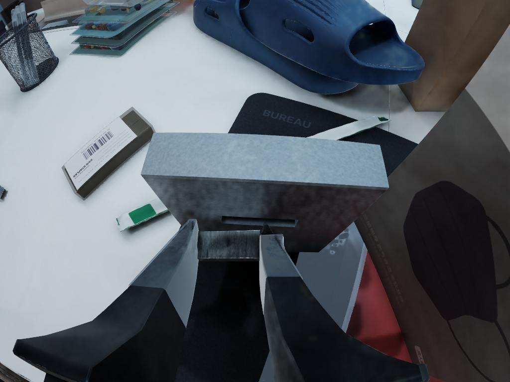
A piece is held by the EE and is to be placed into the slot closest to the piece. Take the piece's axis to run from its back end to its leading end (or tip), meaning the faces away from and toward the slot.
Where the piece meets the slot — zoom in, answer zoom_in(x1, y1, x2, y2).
zoom_in(120, 110, 360, 350)
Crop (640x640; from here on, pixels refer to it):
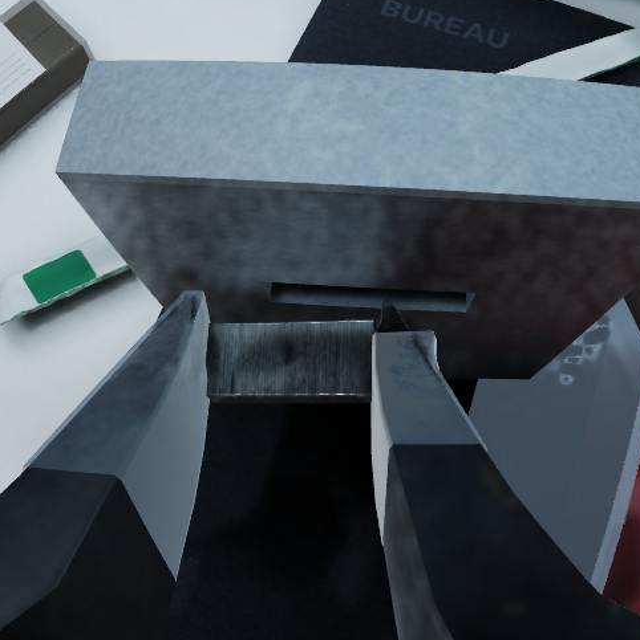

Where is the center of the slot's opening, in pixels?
x=368, y=298

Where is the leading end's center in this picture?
x=287, y=326

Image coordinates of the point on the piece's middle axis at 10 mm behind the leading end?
x=284, y=384

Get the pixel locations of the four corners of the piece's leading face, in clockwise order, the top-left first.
x=198, y=322, x=373, y=317, x=378, y=328, x=211, y=333

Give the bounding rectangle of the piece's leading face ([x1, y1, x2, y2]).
[198, 317, 378, 333]

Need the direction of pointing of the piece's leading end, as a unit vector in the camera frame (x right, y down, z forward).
[0.01, -0.89, 0.45]

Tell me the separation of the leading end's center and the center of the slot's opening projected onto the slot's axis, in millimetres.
5.0

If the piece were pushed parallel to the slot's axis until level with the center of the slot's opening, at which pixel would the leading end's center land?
x=290, y=297

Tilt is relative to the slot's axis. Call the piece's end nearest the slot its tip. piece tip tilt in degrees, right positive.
-2.3

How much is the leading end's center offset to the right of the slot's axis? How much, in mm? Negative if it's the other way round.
-13.0

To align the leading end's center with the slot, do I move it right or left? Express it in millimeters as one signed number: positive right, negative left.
13.0

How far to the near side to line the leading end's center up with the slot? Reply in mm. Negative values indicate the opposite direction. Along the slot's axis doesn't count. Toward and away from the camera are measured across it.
3.0

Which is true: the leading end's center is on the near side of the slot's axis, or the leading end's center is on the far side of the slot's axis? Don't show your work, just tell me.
far side

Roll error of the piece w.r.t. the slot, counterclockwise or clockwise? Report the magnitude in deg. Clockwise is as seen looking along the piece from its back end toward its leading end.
9.9° counterclockwise

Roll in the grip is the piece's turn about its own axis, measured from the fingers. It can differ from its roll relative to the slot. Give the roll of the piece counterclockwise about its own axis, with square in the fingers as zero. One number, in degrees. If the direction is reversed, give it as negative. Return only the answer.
10.3

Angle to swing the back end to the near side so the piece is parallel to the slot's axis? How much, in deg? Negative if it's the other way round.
-1.2
